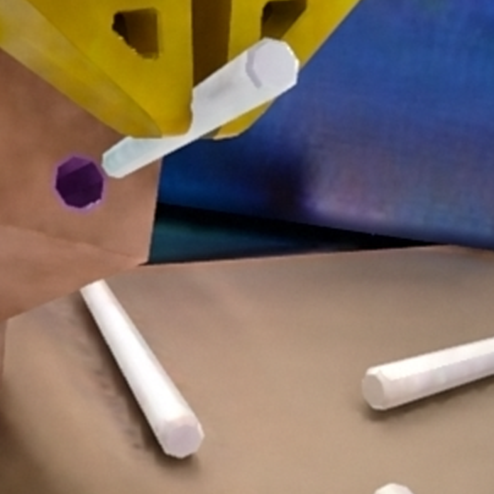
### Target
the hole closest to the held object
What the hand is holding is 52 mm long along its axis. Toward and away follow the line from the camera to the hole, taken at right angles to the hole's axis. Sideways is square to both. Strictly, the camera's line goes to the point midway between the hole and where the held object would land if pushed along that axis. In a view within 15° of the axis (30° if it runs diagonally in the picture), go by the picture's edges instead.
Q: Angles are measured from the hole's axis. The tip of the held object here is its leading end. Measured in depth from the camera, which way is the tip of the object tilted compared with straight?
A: Away from the camera
